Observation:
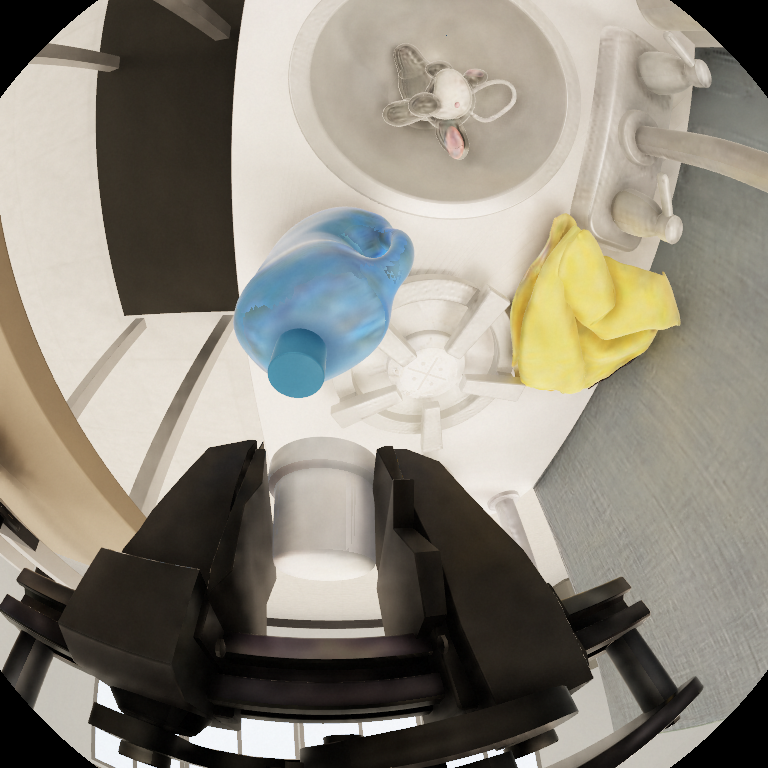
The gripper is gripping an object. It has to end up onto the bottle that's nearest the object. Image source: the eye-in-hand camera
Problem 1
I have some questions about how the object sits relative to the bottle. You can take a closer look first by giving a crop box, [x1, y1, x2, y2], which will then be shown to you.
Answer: [160, 300, 480, 620]
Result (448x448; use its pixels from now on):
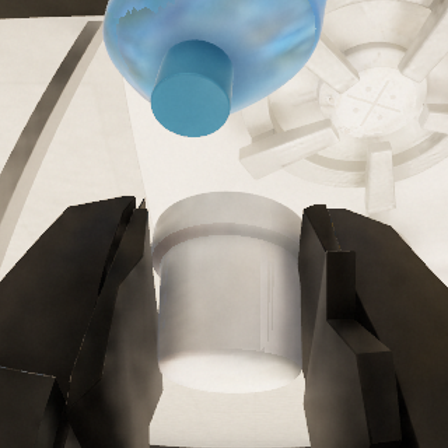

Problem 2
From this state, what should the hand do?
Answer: Move the object 9.6 mm left and 7.4 mm to the near side. Then guide it straight on.

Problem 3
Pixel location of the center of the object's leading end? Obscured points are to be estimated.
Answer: x=231, y=238

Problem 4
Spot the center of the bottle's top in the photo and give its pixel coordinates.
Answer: x=189, y=108

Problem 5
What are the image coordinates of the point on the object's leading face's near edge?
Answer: x=240, y=189

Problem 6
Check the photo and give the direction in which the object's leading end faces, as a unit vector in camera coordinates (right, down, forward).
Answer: [-0.08, -0.65, 0.75]

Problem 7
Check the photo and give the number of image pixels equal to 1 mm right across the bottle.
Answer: 5.3

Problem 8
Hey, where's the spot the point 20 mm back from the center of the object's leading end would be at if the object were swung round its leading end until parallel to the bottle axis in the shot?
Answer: x=229, y=352

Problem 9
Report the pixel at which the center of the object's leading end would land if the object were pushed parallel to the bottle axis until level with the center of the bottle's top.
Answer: x=235, y=142
